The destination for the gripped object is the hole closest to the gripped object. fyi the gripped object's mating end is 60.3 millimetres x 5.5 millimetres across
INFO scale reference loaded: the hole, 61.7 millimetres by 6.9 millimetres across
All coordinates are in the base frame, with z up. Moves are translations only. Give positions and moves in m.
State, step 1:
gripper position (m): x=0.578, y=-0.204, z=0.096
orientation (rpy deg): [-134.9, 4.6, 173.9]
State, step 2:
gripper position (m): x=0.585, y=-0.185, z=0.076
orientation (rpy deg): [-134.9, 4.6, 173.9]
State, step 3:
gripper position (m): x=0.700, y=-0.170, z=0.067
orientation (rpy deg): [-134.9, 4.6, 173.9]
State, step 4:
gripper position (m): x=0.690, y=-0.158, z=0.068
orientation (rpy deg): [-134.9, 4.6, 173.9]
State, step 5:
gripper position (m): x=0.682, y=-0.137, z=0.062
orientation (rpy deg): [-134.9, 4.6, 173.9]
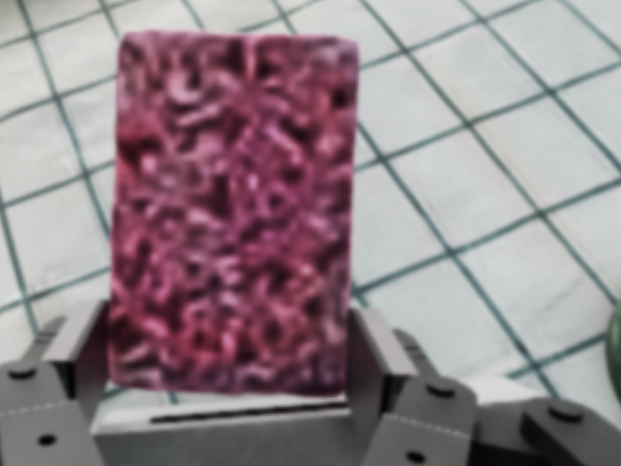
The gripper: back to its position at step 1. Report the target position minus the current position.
x=-0.104, y=-0.067, z=0.034
